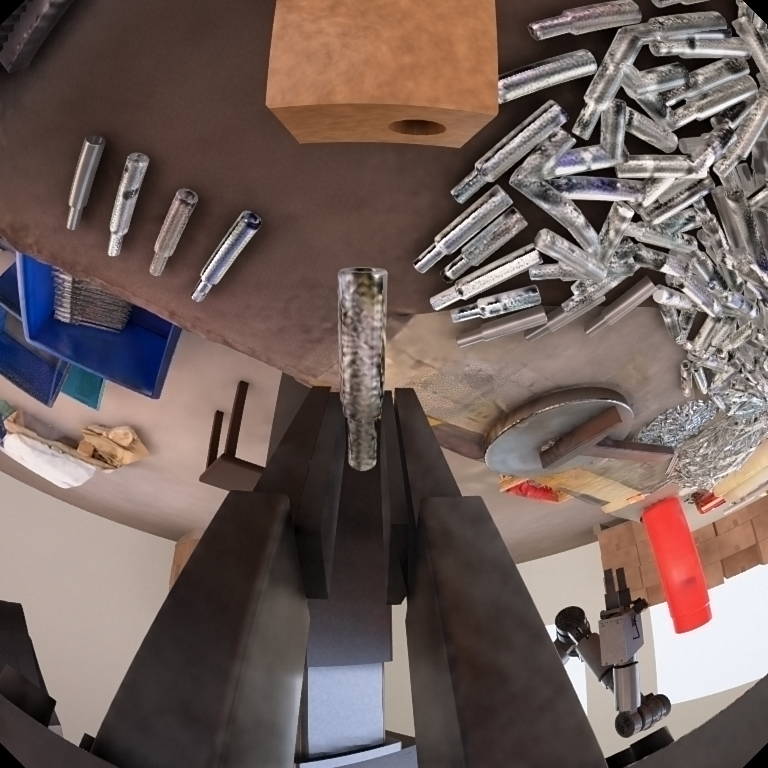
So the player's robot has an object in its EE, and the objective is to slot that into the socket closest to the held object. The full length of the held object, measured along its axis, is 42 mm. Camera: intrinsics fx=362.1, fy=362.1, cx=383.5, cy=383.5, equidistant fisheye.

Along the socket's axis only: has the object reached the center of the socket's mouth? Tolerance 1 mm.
No

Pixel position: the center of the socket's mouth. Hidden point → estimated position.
(417, 127)

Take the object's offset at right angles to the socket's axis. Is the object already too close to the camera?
No

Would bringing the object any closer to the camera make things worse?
No

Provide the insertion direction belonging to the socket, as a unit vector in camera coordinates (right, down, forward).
[0.03, -0.91, -0.40]

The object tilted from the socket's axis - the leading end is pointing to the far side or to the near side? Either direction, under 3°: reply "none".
none

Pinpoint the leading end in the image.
(362, 269)

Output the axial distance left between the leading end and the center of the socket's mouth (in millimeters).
26 mm

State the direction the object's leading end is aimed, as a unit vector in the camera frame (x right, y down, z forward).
[0.02, -0.91, -0.42]

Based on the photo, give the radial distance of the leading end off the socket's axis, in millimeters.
9 mm
